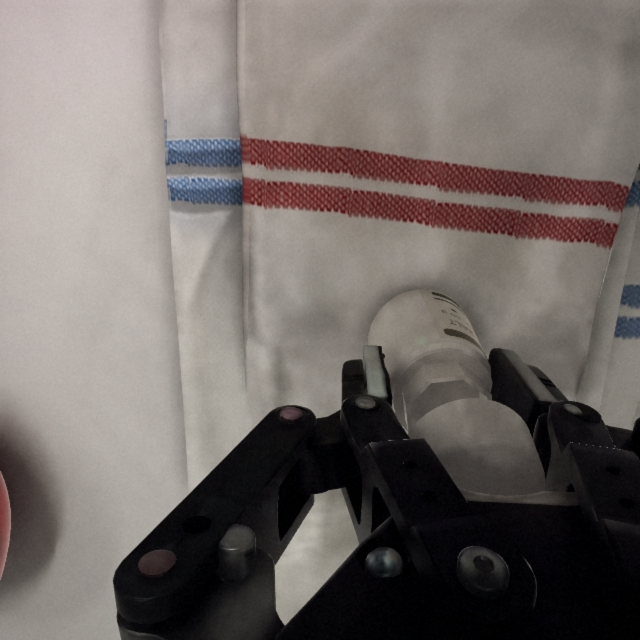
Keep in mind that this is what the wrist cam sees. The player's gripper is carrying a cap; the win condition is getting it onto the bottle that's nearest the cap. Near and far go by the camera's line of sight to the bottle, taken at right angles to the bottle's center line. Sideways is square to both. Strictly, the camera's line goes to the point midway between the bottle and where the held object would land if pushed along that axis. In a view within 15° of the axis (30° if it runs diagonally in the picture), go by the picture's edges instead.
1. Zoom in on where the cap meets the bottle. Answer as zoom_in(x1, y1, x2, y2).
zoom_in(360, 310, 600, 550)
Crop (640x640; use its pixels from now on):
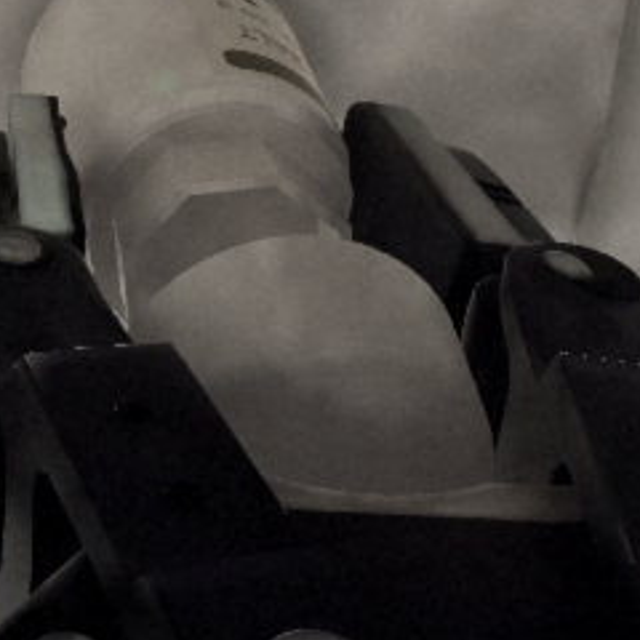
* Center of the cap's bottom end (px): (282, 392)
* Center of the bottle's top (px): (238, 280)
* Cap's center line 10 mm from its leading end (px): (309, 463)
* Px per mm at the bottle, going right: 8.7
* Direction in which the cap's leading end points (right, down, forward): [0.04, -0.36, 0.93]
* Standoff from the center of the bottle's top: 29 mm
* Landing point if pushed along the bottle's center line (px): (223, 239)

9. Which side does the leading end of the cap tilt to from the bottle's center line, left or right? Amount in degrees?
0°

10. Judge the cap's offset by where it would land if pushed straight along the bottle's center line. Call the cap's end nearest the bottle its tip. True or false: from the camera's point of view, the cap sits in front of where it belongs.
True
